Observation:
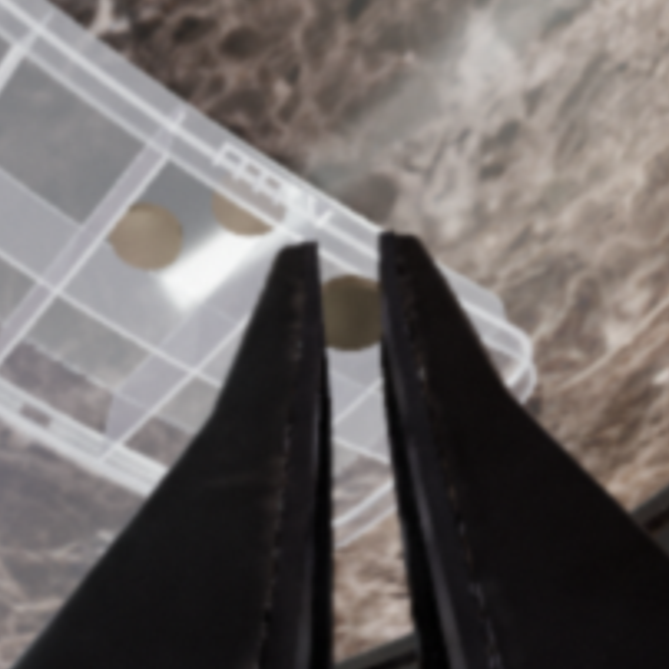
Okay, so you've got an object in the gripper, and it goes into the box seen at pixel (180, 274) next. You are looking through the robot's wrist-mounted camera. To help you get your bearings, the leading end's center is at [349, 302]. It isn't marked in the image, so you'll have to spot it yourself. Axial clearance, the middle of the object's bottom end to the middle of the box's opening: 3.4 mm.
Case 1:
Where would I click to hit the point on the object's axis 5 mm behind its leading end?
[351, 322]

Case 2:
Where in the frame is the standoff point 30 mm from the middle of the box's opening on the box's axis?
[157, 416]

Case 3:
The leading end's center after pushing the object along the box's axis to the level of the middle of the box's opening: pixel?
[347, 289]

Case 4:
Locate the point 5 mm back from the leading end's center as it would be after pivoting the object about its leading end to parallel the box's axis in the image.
[353, 323]

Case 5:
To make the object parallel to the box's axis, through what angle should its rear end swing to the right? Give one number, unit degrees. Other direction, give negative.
4

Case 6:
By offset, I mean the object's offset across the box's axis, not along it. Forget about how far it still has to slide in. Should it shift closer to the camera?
Yes

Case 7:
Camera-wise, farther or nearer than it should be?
Farther
